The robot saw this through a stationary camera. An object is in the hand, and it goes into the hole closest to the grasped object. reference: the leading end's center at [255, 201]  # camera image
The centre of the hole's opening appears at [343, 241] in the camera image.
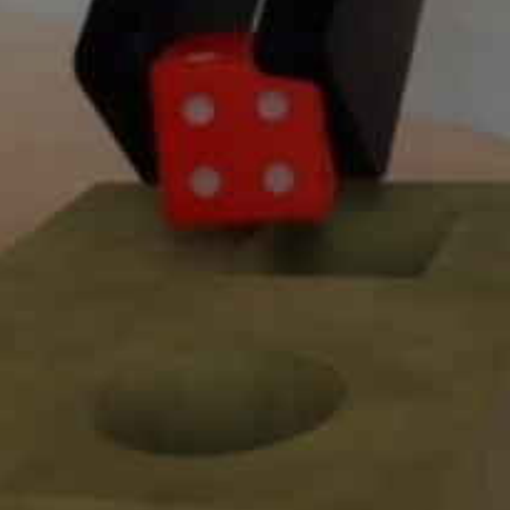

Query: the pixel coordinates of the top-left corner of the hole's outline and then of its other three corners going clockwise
[277, 209], [462, 210], [420, 279], [214, 274]

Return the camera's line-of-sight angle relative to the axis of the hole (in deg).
72°

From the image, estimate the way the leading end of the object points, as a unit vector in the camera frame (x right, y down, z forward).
[0.09, 0.98, 0.19]

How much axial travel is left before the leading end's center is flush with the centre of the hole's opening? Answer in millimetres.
3.1 mm

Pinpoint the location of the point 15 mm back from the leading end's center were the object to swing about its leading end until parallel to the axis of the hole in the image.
[240, 50]

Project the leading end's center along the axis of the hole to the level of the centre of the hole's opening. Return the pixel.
[258, 231]

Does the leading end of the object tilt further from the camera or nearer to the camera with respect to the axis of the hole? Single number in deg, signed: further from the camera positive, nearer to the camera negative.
-1

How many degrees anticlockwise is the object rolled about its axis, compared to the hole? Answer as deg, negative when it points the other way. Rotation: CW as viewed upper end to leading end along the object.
12

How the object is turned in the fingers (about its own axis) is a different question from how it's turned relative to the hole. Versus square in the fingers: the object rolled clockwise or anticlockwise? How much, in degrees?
anticlockwise, 15°

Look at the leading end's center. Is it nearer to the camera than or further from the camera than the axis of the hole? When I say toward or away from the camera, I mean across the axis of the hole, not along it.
further

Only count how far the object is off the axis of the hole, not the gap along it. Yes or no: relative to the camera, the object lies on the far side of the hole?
Yes

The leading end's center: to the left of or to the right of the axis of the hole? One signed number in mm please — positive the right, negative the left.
-8.0

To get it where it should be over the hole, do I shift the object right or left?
right

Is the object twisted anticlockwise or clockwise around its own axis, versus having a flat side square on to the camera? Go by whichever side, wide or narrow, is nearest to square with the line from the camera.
clockwise
